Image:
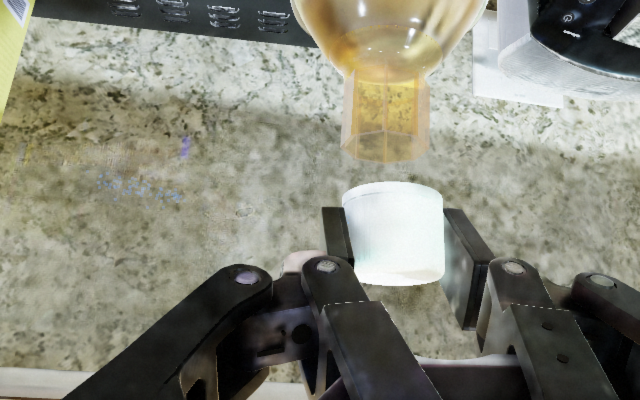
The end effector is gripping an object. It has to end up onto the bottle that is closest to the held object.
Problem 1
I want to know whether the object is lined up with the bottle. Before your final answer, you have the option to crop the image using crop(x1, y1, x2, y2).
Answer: crop(240, 50, 500, 310)
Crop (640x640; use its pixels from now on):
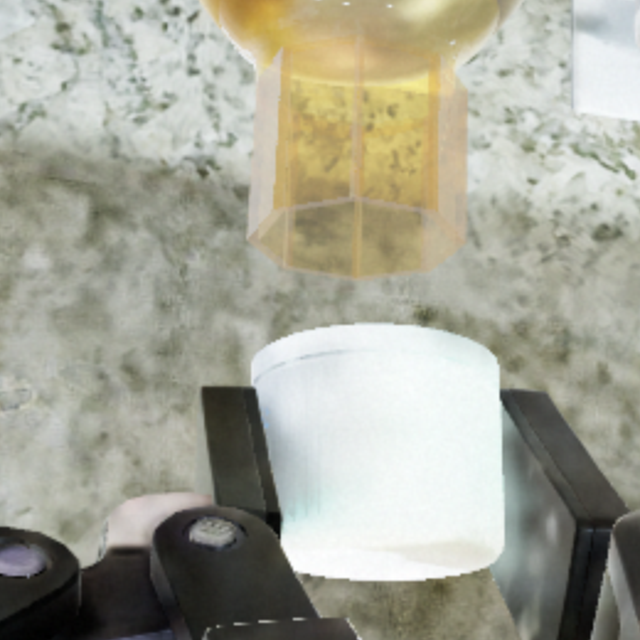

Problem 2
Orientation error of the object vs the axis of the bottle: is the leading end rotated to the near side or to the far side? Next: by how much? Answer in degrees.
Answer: 4° to the far side

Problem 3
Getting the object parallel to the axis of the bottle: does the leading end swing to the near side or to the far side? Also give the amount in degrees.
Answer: 4° to the near side

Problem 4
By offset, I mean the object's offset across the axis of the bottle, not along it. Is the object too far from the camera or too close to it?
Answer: Too far from the camera, by 12 mm.

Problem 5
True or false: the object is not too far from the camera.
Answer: False

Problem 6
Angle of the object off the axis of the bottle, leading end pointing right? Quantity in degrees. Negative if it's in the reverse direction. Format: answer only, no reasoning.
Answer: -1

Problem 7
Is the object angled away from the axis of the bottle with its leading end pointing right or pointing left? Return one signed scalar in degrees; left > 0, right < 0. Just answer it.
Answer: 1

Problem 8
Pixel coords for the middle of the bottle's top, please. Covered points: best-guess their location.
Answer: (354, 242)

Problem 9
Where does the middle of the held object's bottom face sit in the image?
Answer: (372, 368)

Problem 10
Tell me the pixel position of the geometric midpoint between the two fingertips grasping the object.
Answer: (361, 454)

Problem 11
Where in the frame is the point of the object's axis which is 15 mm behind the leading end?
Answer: (371, 480)

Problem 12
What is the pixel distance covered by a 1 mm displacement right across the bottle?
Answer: 8.1

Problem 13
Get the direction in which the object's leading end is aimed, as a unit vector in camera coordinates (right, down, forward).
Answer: [0.06, -0.93, 0.36]

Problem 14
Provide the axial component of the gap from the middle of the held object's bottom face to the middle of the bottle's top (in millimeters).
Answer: 13

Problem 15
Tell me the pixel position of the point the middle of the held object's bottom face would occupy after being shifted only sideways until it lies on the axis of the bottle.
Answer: (352, 338)

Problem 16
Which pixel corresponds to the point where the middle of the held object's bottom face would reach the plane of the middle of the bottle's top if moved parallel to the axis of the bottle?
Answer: (374, 278)

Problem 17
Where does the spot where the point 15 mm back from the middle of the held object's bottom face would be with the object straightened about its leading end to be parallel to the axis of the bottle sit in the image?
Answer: (370, 482)
